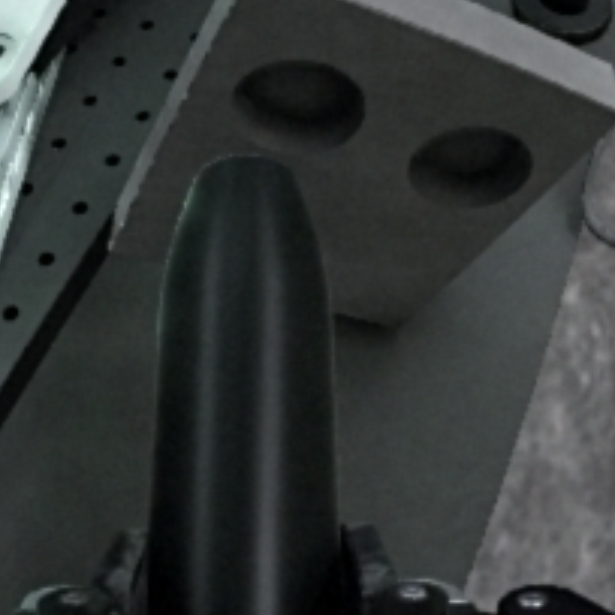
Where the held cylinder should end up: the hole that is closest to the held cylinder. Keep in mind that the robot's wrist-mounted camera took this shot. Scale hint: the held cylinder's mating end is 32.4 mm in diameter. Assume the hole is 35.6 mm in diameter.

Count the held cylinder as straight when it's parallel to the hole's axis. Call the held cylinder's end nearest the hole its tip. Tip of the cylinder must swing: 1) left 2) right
2
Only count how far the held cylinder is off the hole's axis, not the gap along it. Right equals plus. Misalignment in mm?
-11.9 mm
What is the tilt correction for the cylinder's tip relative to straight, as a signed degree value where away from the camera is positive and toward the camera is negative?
+6°
